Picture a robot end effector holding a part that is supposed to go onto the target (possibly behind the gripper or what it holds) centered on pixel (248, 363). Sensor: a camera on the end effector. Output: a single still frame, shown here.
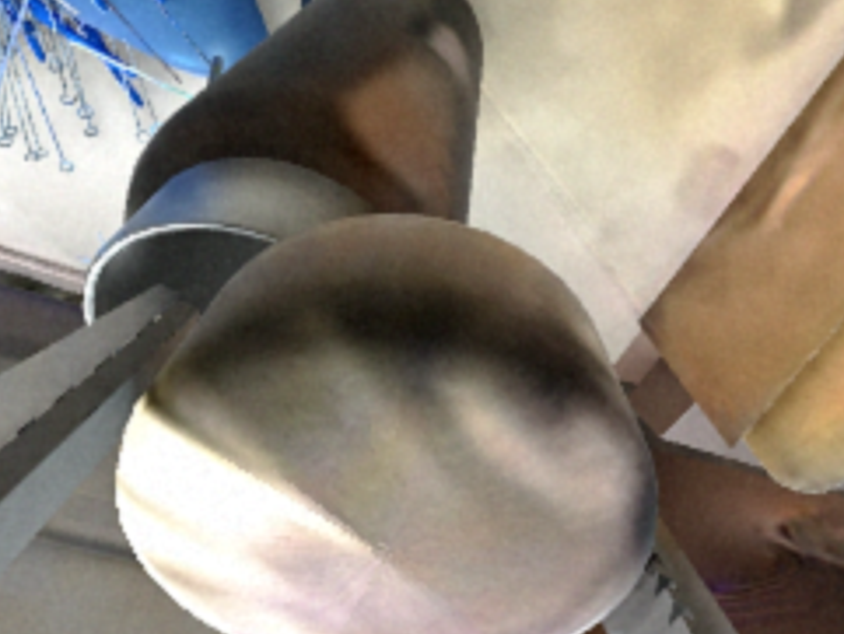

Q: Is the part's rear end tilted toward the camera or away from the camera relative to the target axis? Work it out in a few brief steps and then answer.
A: If it were straight, the part would be seen about 51° from end-on
It's seen about 41° from end-on
Its rear end leans 51 - 41 = 10° toward the camera, so its leading end points away from the camera
Answer: Toward
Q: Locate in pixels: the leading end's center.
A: [400, 409]
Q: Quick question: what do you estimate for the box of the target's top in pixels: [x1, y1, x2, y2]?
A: [82, 218, 411, 460]
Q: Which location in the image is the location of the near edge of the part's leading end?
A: [481, 229]
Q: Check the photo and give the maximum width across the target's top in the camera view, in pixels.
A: 349 px
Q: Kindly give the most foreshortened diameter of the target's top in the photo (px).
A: 216 px
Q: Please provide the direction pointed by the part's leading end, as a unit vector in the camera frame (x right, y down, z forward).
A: [0.04, -0.54, 0.84]
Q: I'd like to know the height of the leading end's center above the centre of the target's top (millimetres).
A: 7.3 mm
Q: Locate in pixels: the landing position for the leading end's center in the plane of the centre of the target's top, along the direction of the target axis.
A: [406, 378]
